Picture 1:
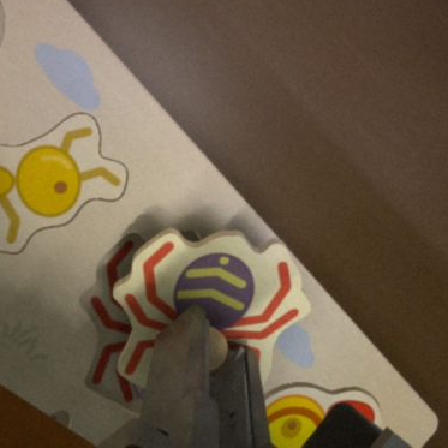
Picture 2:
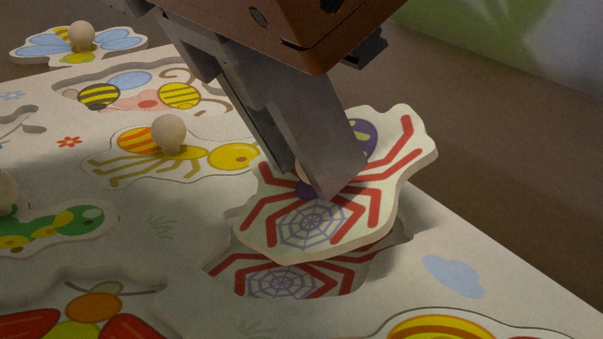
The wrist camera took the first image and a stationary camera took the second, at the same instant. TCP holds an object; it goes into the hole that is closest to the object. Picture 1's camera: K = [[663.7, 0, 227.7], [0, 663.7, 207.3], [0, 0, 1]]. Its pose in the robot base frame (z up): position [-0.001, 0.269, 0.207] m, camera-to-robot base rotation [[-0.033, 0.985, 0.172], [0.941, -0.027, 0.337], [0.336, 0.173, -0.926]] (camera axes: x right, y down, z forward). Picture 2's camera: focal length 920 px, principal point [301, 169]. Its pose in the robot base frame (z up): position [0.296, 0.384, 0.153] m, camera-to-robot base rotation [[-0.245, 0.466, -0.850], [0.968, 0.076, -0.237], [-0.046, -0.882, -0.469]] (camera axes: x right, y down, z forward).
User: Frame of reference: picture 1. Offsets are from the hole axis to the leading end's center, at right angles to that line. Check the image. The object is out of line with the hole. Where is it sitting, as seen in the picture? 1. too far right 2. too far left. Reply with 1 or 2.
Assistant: 1

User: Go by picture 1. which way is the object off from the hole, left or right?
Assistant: right

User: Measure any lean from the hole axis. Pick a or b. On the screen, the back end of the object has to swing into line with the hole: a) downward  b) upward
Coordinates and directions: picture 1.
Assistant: b

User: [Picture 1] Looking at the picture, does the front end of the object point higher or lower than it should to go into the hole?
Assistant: higher

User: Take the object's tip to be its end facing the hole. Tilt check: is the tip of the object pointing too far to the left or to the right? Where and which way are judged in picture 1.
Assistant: right

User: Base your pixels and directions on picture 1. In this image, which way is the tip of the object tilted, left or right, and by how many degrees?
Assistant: Right, 14.1 degrees

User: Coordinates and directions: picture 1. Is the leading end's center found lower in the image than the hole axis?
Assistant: no
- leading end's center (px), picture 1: [209, 315]
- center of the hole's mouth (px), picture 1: [171, 322]
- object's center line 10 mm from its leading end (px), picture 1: [211, 335]
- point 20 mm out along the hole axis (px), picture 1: [188, 344]
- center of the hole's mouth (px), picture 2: [307, 237]
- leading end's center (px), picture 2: [335, 180]
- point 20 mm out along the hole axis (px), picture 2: [304, 178]
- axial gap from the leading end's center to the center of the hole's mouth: 16.1 mm
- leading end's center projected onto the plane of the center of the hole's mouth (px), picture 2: [336, 227]
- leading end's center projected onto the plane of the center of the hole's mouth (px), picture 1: [193, 300]
